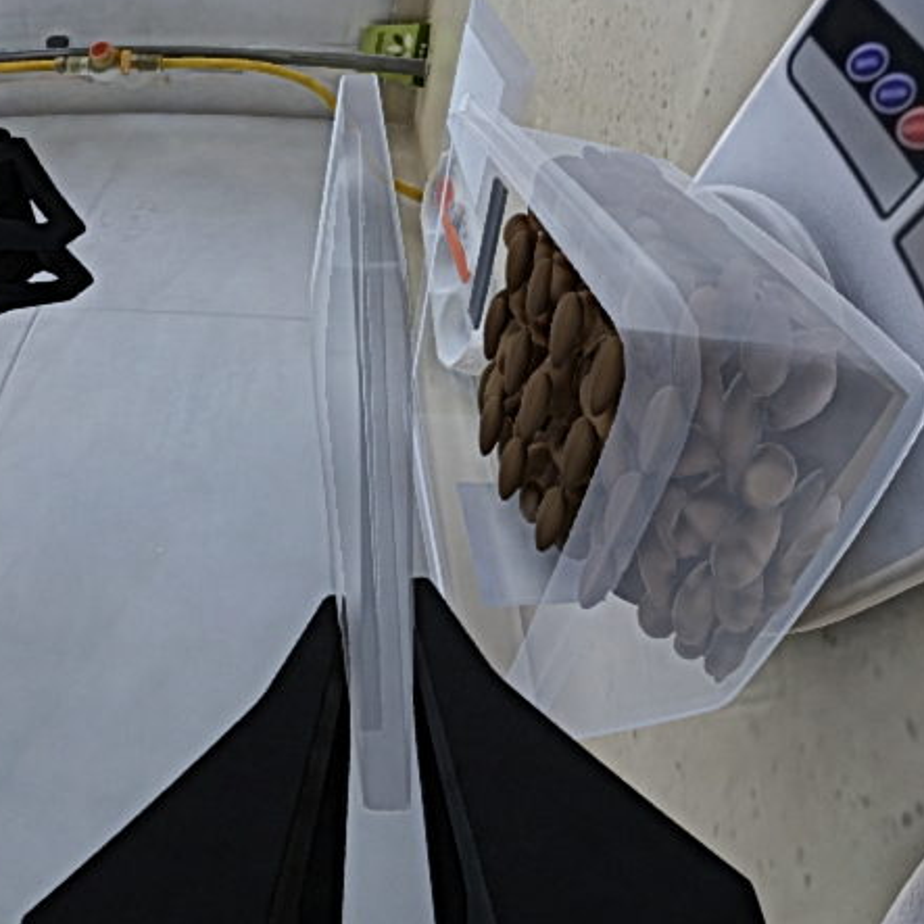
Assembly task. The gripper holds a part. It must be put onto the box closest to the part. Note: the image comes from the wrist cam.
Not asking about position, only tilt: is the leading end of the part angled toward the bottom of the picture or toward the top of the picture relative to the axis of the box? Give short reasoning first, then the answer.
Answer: Leading end at (392, 385)
10 mm back along its center line: (350, 387)
If it were straight, that would be at (350, 382)
The difference has a component of 4.2 px toward the bottom of the picture
At about 4.16 px/mm, that's 4.2 / 4.16 = 1.0 mm
Its back end leans asin(1.0 / 10) = 6° that way, so its leading end points toward the top of the picture
So: Up
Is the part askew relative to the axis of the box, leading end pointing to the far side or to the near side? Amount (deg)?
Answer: Near side, 7°
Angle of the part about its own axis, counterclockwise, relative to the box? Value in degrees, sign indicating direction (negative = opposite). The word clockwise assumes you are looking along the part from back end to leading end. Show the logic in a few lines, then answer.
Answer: Across its leading end, its midline runs from (384, 122) to (396, 563)
Matched to the box, that would run from (384, 122) to (396, 562)
So it's rolled about 0°
So: 0
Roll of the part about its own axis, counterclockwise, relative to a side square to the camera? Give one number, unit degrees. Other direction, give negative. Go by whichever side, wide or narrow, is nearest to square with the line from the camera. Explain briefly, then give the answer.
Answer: Across its leading end, its midline runs from (384, 122) to (396, 563)
Square to the camera, that would run from (380, 133) to (401, 636)
So it's rolled about 34° clockwise
So: -34
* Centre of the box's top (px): (463, 390)
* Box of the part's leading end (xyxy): [375, 68, 412, 825]
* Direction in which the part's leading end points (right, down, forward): [1.00, -0.04, -0.01]
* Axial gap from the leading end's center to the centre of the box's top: 21.1 mm
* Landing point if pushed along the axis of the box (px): (476, 390)
